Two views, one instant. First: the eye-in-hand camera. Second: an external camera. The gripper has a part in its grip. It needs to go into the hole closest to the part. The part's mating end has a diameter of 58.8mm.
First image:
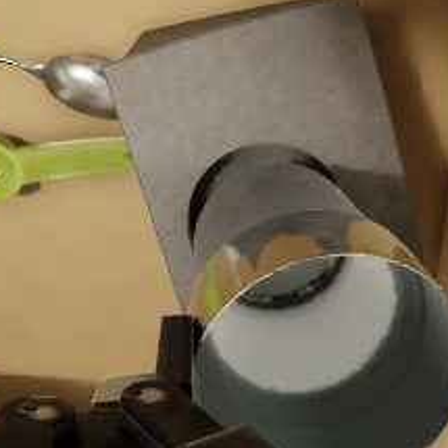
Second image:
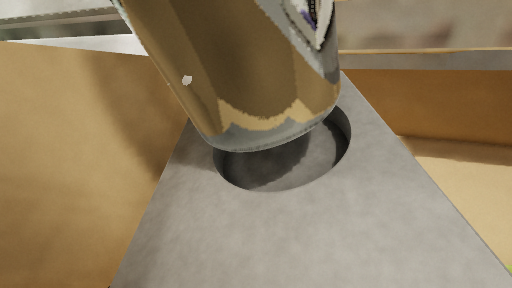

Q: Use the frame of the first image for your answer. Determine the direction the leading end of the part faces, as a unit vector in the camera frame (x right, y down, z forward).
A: [-0.01, -0.47, 0.88]

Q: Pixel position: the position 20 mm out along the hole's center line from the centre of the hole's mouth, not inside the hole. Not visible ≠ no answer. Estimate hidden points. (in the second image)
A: [263, 92]

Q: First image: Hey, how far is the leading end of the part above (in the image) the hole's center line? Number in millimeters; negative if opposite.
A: -3.4

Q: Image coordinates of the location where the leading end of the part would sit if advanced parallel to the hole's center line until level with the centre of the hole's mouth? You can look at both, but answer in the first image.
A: [273, 233]

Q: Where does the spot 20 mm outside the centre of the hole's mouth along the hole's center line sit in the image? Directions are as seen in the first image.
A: [270, 236]

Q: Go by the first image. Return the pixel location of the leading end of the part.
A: [273, 236]

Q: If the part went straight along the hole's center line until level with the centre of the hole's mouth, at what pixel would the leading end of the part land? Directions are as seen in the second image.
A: [272, 127]

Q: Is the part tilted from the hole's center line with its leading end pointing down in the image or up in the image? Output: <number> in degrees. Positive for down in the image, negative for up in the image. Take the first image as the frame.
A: -7.6

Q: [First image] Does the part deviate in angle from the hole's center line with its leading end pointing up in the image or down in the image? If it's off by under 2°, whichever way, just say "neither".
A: Up

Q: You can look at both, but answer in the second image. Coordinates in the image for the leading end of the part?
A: [269, 116]

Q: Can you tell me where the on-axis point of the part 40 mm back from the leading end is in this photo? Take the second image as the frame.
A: [232, 11]

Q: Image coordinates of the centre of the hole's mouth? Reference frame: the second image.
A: [275, 132]

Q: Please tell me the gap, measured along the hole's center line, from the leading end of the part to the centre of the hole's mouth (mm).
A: 6.3 mm

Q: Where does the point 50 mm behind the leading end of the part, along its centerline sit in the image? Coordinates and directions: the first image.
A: [298, 298]

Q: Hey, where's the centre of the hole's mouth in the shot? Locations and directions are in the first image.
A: [268, 223]

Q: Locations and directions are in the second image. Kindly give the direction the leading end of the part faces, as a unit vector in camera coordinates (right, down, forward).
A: [0.34, 0.78, 0.52]
